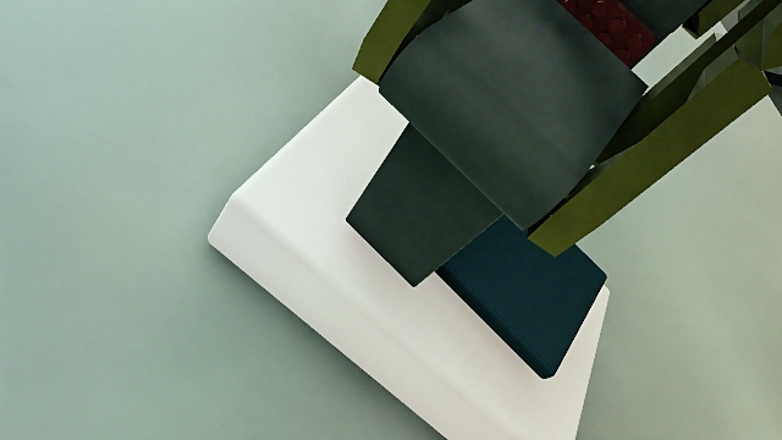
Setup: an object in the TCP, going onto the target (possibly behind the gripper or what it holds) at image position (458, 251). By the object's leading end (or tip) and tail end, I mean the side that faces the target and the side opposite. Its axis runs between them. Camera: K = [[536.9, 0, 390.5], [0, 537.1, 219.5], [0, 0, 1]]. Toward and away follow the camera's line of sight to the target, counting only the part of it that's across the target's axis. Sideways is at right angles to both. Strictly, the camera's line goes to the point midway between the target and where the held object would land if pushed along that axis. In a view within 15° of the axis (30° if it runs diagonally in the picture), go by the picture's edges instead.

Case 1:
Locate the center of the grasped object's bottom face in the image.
[488, 245]
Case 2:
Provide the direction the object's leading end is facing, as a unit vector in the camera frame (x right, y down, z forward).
[-0.41, 0.46, 0.78]
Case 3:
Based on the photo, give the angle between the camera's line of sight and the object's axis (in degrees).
44 deg
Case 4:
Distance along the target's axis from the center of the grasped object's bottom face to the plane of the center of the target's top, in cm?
0.66 cm
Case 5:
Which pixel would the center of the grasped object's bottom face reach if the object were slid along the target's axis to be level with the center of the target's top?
[473, 254]
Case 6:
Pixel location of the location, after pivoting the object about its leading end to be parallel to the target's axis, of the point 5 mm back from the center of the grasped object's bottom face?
[500, 237]
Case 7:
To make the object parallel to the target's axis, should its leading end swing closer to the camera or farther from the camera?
closer
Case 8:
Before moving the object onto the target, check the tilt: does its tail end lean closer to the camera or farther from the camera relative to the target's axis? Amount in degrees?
closer, 4 deg
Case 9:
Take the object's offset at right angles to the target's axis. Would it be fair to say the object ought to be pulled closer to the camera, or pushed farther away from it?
pulled
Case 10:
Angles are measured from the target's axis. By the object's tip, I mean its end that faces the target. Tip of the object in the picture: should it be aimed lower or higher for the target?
higher
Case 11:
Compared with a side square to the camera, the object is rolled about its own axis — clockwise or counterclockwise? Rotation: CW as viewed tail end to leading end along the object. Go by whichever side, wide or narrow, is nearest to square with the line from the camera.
counterclockwise
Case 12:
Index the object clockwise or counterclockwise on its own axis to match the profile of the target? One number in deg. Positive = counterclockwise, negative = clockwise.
9
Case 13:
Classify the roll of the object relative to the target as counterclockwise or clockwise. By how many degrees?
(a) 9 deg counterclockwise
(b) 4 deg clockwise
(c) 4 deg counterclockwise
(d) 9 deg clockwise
d
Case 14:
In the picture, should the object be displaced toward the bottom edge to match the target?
No
